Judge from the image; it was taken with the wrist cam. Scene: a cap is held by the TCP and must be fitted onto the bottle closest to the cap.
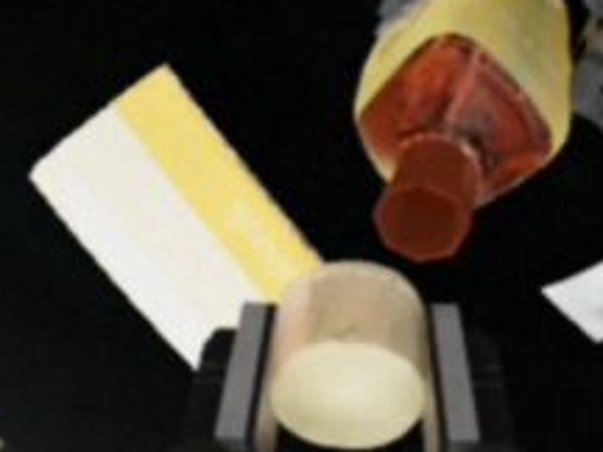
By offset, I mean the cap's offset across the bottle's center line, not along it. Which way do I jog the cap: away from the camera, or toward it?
toward
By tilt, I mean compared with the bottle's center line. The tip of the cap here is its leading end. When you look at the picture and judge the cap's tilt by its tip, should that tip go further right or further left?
The tip should go further right.
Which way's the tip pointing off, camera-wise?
Away from the camera.
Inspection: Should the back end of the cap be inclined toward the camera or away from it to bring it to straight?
The back end should be inclined 6.3° away from the camera.
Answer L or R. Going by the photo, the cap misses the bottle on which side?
L
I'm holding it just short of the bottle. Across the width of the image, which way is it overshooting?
To the left.
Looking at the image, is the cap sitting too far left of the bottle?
Yes
